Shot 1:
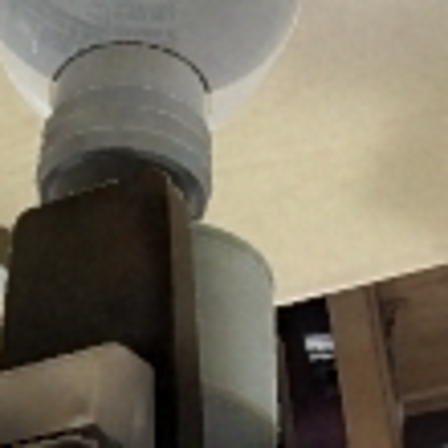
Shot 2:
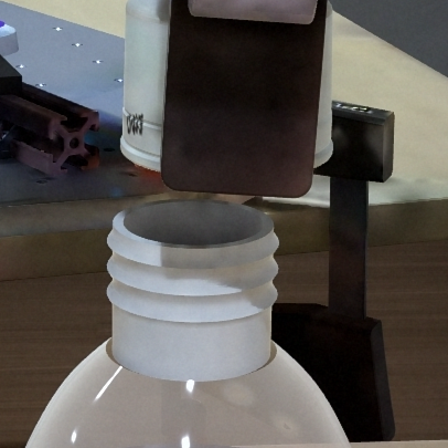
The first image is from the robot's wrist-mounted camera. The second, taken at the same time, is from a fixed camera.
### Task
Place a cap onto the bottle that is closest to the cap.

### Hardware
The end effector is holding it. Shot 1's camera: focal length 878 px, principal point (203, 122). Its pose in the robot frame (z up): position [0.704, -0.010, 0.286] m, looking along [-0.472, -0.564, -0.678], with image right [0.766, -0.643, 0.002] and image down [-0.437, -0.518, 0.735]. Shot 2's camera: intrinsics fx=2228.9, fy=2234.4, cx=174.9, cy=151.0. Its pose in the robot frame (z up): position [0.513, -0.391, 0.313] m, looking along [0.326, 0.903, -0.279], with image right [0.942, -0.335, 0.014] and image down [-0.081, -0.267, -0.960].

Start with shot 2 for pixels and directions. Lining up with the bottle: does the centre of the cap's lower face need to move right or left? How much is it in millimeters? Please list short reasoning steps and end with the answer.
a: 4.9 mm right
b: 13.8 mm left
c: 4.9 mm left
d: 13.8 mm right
Leading end at (226, 150), bottle at (193, 222)
Gap along the axis ≈ 12.9 mm
Pushed straight on, it lands at (224, 231)
Its miss has a component of 31.6 px right
Scale that way ≈ 6.48 px/mm
Offset = 31.6 / 6.48 = 4.9 mm
Answer: c
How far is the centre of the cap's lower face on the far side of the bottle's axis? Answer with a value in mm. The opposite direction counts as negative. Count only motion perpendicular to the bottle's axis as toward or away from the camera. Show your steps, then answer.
Shot 2: leading end at (226, 150), bottle at (193, 222)
Shot 1: leading end at (160, 284), bottle at (123, 202)
Let g be the gap along the axis, d the offset away from shot 2's camera, and s the offset to the right in shot 2
s ≈ 4.9 mm
In shot 2 it looks 11.0 mm out along the axis: 0.95 g + 0.31 d = 11.0
In shot 1 it looks 11.1 mm out along the axis: 0.8 g - 0.55 d - 0.26 s = 11.1
Solving: g = 12.8 mm, d = -3.8 mm
Answer: -3.8
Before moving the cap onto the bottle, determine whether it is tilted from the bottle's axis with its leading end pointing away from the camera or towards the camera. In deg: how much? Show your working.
If it were straight, the cap would be seen about 74° from end-on
It's seen about 74° from end-on
Its back end leans 74 - 74 = 0°
Answer: 0 deg
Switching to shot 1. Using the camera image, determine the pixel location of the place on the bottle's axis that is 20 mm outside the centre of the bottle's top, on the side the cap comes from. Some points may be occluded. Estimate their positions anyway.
(114, 321)
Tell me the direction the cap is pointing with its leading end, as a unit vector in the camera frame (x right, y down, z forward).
[0.00, -0.73, 0.68]
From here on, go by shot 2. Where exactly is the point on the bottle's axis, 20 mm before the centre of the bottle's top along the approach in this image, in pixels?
(195, 97)
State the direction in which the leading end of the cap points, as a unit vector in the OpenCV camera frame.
[-0.01, 0.96, 0.27]
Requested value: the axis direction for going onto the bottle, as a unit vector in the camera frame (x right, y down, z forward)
[-0.01, 0.96, 0.28]
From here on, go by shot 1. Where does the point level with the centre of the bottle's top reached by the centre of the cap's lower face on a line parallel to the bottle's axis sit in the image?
(163, 211)
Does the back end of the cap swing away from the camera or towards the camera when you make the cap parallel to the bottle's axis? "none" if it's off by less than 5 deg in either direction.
none
